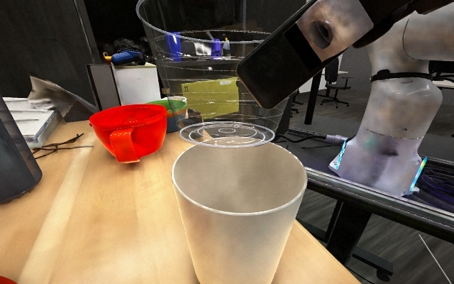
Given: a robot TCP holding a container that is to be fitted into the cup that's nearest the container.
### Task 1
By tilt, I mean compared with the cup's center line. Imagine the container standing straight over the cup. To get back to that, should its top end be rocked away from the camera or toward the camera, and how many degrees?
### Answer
Toward the camera, 9 degrees.
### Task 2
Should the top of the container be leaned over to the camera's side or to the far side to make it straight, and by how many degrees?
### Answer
To the camera's side, 9 degrees.
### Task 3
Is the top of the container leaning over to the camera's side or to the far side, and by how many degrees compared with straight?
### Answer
To the far side, 9 degrees.
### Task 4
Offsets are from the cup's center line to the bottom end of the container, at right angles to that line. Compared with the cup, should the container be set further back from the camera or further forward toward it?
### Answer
Further back
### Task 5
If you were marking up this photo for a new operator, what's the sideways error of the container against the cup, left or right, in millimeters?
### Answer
Left, 8 mm
